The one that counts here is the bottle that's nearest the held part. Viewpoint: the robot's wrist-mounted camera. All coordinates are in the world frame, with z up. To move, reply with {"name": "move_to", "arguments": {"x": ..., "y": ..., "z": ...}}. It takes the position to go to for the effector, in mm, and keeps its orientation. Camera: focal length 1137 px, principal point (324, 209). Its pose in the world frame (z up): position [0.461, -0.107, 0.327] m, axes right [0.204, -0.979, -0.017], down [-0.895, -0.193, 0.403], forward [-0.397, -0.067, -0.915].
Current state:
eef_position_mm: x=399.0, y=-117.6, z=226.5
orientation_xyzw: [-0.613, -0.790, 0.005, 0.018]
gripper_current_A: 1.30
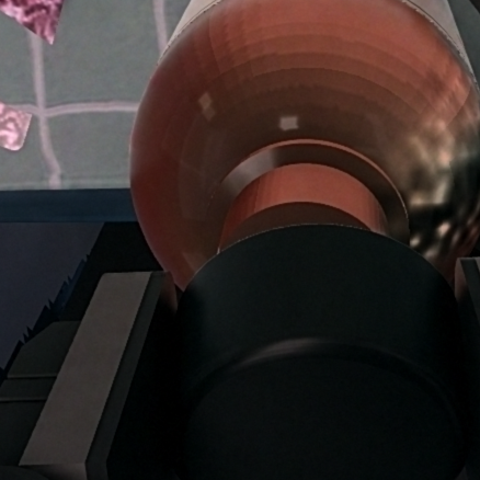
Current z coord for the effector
226.5
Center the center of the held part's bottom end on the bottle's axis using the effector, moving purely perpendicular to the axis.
{"name": "move_to", "arguments": {"x": 387.2, "y": -117.2, "z": 226.5}}
